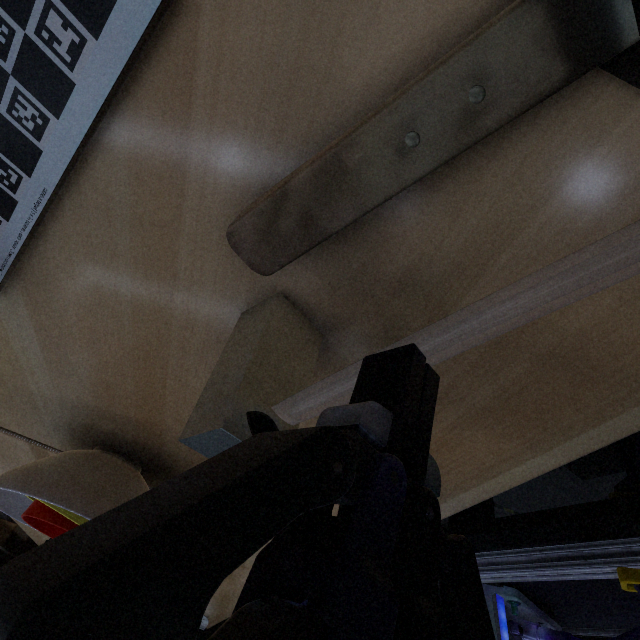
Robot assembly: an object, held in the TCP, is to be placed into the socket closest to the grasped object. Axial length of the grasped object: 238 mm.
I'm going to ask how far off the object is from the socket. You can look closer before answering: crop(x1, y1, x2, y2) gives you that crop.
crop(250, 310, 410, 470)
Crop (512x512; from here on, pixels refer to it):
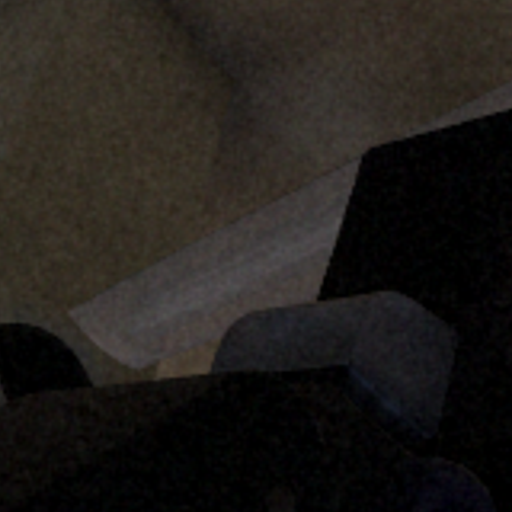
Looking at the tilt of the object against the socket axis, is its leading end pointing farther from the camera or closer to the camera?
Closer
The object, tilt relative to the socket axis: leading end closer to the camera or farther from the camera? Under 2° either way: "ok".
Closer
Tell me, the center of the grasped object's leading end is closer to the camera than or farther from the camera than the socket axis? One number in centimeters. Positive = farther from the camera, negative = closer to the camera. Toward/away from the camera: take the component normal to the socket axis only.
0.8
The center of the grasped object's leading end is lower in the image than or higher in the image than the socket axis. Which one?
Higher
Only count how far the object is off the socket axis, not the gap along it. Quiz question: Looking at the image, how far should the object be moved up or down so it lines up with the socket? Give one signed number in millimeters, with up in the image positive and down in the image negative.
-3 mm
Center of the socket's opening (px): (46, 383)
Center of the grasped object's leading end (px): (103, 342)
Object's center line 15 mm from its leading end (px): (189, 301)
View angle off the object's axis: 51°
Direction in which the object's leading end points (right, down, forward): [-0.76, 0.46, 0.46]
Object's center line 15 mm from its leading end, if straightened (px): (186, 318)
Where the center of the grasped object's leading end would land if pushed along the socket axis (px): (86, 346)
